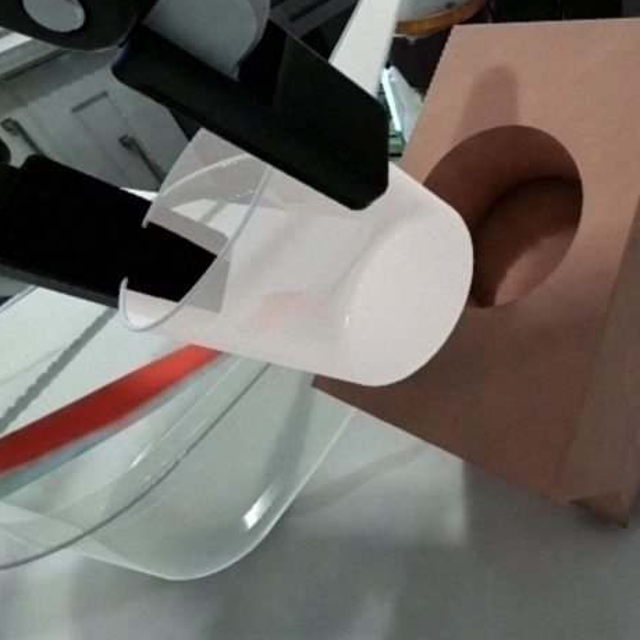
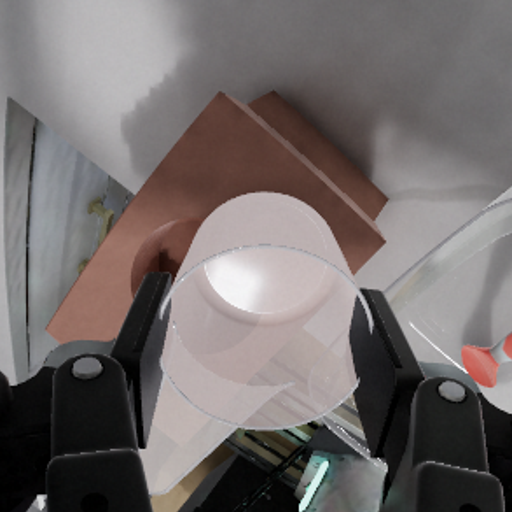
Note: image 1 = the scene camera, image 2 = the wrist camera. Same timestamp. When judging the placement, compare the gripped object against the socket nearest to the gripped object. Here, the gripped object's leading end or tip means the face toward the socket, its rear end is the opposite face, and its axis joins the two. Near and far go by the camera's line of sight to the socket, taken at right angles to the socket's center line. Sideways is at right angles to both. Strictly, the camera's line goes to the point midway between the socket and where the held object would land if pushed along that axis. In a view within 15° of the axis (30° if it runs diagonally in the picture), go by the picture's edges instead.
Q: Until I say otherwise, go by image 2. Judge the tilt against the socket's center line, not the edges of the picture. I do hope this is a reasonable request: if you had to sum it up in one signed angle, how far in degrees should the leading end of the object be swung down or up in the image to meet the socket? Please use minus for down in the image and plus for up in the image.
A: -11°

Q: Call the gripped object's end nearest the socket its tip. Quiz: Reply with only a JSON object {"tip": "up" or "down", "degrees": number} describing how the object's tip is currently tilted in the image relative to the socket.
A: {"tip": "up", "degrees": 11}

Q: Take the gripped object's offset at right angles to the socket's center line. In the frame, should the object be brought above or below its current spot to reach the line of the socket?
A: Below

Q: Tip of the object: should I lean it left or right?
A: Right.

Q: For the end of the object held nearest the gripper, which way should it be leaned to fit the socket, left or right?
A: left

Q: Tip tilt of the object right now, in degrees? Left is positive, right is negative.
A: +7°

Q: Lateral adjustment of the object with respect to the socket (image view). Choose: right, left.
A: Left

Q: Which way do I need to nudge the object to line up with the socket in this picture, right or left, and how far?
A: Left, 24 mm
